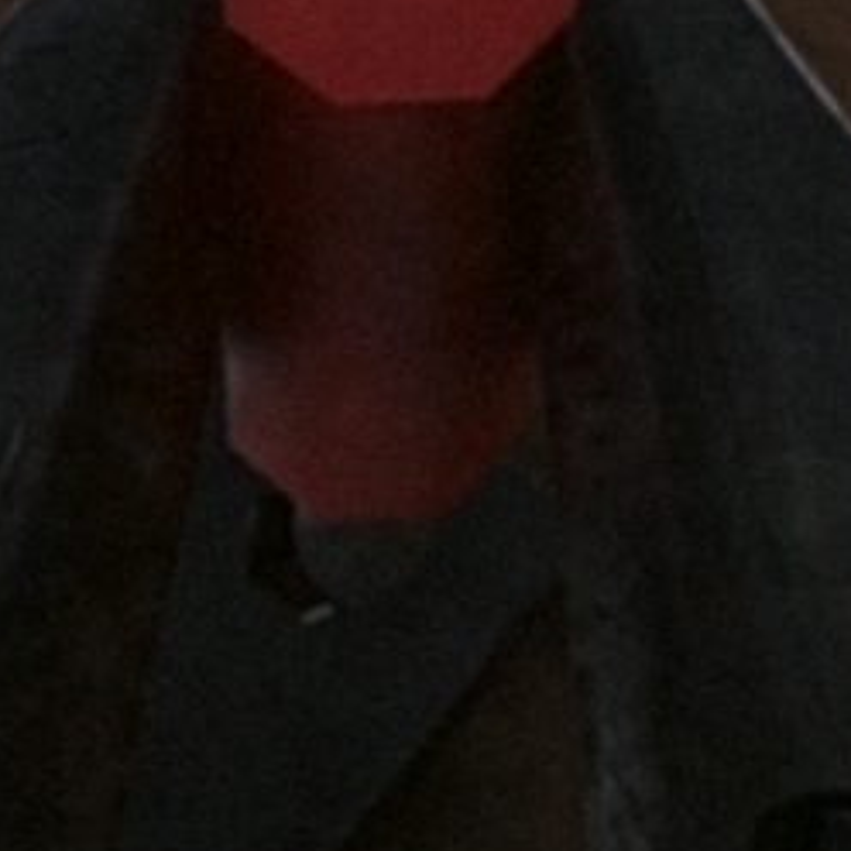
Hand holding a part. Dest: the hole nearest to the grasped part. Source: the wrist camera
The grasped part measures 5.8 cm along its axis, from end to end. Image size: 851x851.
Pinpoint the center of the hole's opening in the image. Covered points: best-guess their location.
(319, 544)

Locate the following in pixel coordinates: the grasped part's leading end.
(359, 575)

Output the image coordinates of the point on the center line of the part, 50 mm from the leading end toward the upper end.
(391, 67)

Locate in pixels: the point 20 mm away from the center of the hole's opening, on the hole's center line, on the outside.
(326, 336)

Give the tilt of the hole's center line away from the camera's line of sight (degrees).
35°

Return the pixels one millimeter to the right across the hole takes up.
15.5

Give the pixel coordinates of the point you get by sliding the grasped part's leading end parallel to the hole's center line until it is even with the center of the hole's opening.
(357, 611)

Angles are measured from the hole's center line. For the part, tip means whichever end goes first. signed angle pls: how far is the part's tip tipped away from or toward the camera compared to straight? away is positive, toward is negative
+8°

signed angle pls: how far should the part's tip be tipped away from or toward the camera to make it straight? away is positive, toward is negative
-8°

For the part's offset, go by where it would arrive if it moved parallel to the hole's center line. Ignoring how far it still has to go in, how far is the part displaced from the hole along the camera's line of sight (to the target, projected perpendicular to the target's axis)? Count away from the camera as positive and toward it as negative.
-5 mm
